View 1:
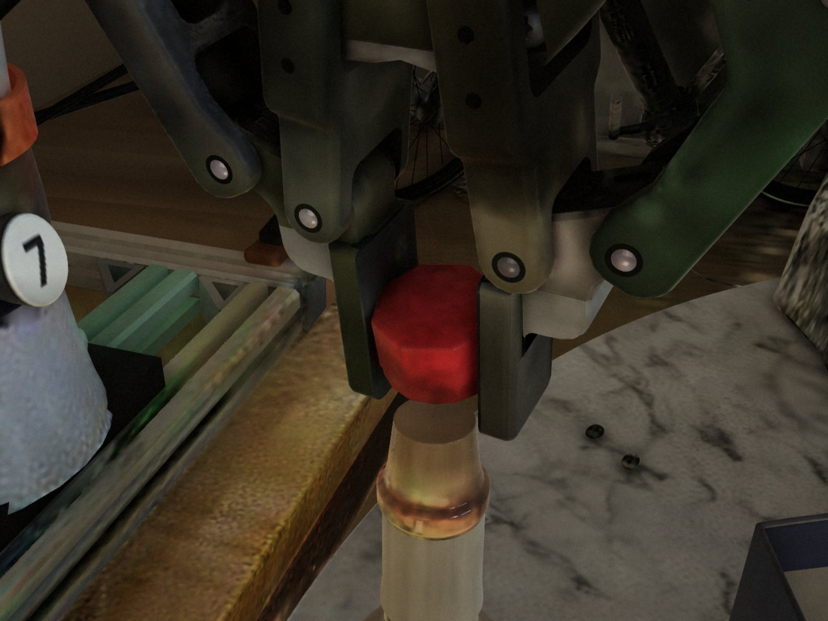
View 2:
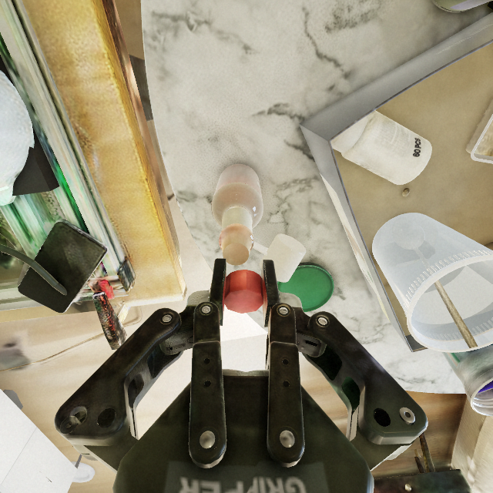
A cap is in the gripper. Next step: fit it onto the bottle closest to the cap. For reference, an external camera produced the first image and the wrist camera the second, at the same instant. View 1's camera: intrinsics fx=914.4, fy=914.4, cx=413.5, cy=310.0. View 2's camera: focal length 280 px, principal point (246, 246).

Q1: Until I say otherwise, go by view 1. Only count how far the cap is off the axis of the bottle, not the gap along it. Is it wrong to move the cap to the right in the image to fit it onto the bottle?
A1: Yes

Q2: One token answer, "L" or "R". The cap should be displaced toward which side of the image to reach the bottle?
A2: L

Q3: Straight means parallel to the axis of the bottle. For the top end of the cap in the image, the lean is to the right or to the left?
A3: left

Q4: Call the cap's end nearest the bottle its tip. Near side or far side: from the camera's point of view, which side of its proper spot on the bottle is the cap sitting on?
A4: Near side

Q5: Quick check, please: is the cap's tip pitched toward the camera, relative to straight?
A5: No

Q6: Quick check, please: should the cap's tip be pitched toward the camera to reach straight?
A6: Yes
